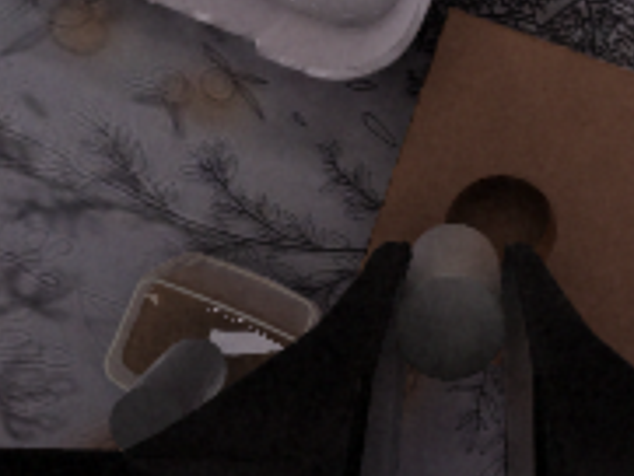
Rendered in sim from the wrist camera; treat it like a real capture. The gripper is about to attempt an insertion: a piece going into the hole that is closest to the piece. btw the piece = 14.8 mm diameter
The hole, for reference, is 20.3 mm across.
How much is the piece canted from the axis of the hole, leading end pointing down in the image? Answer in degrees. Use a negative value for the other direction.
0
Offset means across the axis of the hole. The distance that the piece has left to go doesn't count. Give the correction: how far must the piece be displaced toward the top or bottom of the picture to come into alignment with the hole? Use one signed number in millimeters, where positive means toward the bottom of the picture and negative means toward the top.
-1.2 mm
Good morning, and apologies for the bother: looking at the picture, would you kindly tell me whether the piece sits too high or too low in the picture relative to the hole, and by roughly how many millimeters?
Too low, by 1.2 mm
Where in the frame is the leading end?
(452, 268)
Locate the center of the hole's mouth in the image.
(500, 230)
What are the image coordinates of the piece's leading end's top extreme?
(452, 223)
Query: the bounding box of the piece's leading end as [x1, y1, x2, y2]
[406, 223, 498, 312]
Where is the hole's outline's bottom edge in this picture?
(500, 285)
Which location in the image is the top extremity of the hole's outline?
(500, 175)
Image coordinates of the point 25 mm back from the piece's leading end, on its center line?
(450, 319)
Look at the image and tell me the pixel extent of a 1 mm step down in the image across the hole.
5.4
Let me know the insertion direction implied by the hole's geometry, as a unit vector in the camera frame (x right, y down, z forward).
[-0.03, -0.12, 0.99]
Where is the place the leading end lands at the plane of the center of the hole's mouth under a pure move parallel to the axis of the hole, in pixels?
(453, 237)
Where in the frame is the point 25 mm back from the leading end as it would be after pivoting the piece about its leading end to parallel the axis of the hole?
(451, 320)
